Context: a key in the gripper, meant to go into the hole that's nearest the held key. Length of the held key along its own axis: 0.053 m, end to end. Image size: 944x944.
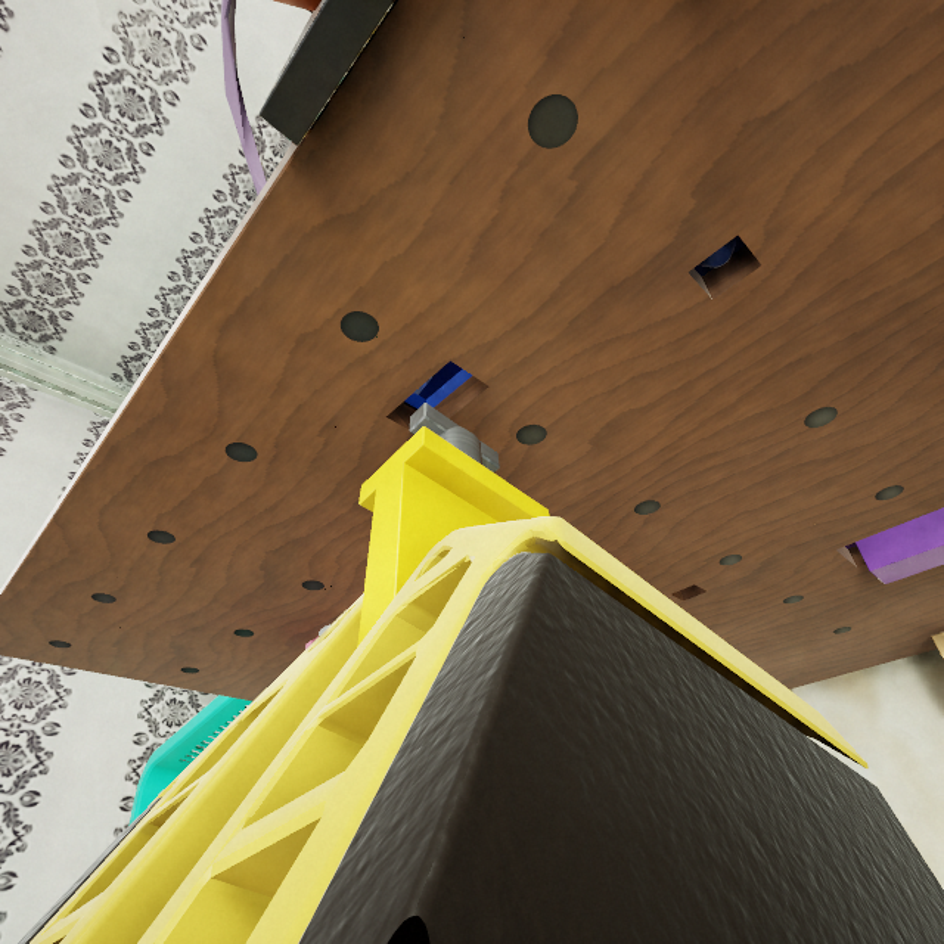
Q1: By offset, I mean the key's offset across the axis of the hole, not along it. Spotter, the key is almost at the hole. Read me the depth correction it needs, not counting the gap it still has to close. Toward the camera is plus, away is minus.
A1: -4.1 mm
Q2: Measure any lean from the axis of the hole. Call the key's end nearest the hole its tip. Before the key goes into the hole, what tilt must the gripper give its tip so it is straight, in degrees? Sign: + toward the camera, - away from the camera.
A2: +11.3°
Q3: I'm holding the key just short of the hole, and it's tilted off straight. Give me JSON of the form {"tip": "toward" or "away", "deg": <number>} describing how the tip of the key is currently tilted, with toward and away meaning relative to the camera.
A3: {"tip": "away", "deg": 11.3}
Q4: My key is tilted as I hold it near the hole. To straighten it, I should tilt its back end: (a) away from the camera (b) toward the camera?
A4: a
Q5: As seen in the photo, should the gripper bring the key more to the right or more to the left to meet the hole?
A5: It should bring it more to the left.
